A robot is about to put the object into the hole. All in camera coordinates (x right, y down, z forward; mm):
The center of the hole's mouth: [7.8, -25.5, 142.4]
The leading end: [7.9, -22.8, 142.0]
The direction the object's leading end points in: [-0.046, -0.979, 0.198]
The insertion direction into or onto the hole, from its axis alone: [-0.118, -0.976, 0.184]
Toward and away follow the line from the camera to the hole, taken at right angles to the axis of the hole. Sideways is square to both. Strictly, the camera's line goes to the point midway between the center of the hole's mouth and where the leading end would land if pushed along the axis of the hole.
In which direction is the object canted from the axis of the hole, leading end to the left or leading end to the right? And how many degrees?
Right, 4 degrees

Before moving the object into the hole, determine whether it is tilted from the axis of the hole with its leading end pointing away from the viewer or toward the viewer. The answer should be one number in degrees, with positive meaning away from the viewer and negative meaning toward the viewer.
1

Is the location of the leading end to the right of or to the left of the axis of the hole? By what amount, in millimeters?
Left, 0.2 mm
